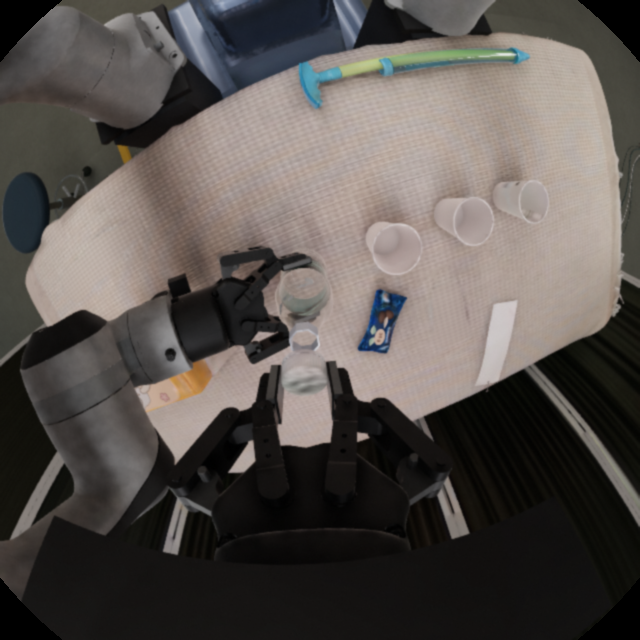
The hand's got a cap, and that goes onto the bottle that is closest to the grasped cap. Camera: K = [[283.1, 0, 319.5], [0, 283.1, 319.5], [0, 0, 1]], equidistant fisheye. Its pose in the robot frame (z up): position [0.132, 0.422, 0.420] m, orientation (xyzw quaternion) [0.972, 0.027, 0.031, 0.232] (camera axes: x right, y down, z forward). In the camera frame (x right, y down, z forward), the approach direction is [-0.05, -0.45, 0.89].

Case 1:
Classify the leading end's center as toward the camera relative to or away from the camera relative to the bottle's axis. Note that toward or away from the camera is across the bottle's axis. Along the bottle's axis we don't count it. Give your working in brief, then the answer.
Leading end at (303, 364), bottle at (304, 342)
Gap along the axis ≈ 36.7 mm
Pushed straight on, it lands at (303, 338)
Its miss has a component of 4.4 px toward the camera
Scale that way ≈ 1.04 px/mm
Offset = 4.4 / 1.04 = 4.2 mm
Final answer: toward

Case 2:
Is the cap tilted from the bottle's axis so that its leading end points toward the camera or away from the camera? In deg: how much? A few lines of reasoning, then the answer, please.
If it were straight, the cap would be seen about 36° from end-on
It's seen about 48° from end-on
Its tail end leans 48 - 36 = 12° away from the camera, so its leading end points toward the camera
Final answer: 12° toward

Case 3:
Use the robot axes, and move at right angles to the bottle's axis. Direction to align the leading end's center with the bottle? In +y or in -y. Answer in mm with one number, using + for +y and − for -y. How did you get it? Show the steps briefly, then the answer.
Move right ≈ 0.5 mm, along [1.00, 0.04, 0.00]
Move away from the camera ≈ 4.2 mm, along [0.04, -1.00, 0.00]
y: 0.5 × 0.04 + 4.2 × -1.0 = -4.2 mm
Final answer: -4.2

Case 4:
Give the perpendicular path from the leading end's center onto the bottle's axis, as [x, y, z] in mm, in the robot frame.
[0.6, -4.2, 0.0]

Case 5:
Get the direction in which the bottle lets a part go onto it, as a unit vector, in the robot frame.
[0.00, 0.00, -1.00]

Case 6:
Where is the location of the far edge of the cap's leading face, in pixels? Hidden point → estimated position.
(303, 378)

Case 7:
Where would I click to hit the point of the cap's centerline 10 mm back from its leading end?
(304, 375)

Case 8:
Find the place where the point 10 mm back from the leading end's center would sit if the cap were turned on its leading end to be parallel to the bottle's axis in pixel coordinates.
(303, 373)
